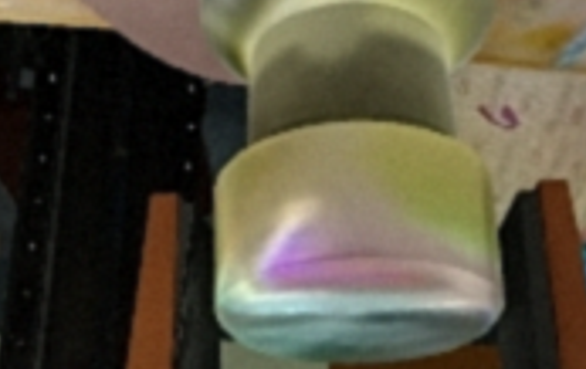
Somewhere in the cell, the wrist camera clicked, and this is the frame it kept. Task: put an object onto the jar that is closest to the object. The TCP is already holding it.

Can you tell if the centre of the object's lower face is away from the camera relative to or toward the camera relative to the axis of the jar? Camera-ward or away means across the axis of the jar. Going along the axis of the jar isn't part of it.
toward

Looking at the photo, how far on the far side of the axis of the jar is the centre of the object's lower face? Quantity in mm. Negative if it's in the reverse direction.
-5.4
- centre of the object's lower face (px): [353, 200]
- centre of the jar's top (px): [353, 168]
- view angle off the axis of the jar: 61 deg
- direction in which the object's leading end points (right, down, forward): [-0.01, -0.93, 0.37]
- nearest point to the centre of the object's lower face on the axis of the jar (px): [355, 213]
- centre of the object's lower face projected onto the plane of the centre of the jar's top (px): [351, 153]
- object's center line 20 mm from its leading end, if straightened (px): [358, 311]
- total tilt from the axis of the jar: 0 deg
